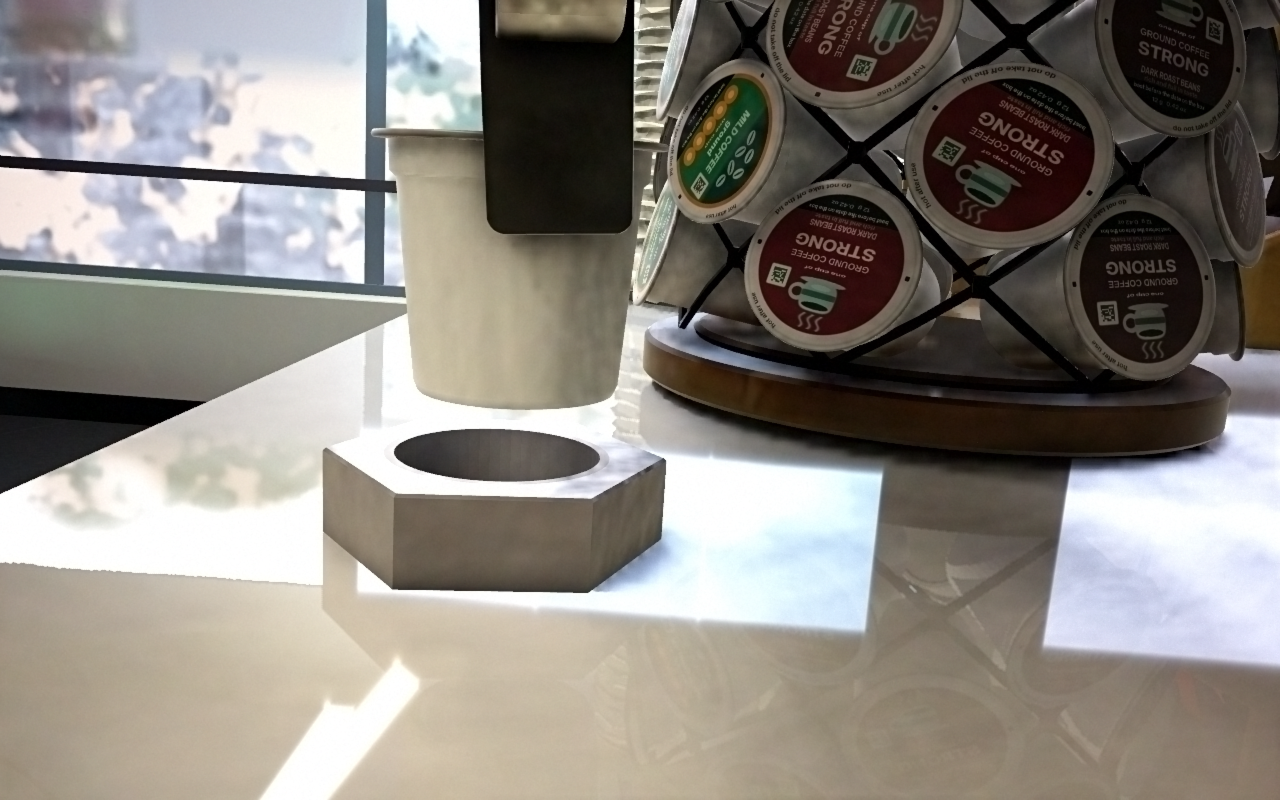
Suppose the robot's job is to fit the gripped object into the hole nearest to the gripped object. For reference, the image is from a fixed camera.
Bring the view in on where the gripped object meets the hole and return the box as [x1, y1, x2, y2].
[300, 100, 740, 540]
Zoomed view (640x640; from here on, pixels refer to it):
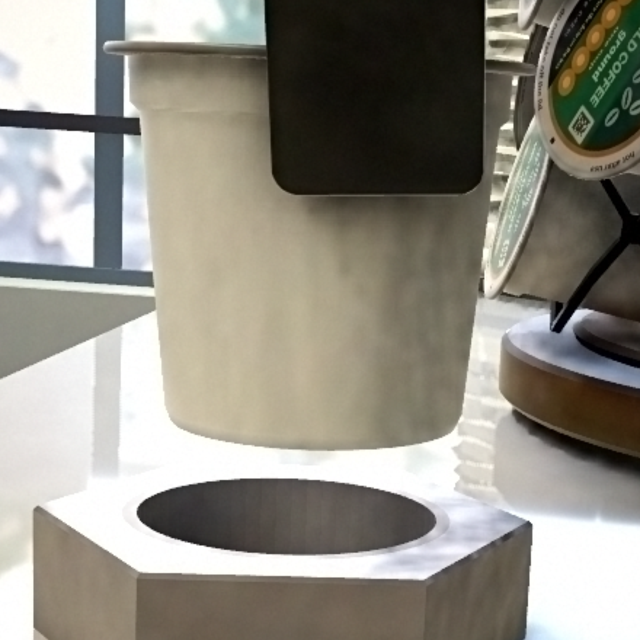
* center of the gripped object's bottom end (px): [314, 422]
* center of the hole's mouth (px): [288, 513]
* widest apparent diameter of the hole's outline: 299 px
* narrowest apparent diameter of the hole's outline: 76 px
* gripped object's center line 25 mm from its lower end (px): [319, 220]
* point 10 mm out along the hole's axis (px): [290, 439]
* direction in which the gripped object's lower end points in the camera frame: [-0.05, 0.98, 0.21]
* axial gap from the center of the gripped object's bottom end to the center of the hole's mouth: 15 mm
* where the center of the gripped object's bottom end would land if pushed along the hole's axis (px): [309, 536]
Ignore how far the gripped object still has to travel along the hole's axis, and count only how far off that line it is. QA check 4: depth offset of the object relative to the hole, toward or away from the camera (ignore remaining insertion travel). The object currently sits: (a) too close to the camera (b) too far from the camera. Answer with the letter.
a
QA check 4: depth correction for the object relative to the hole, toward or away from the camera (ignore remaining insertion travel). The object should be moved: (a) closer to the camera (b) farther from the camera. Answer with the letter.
b
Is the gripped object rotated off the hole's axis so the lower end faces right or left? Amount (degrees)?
right, 0.8°
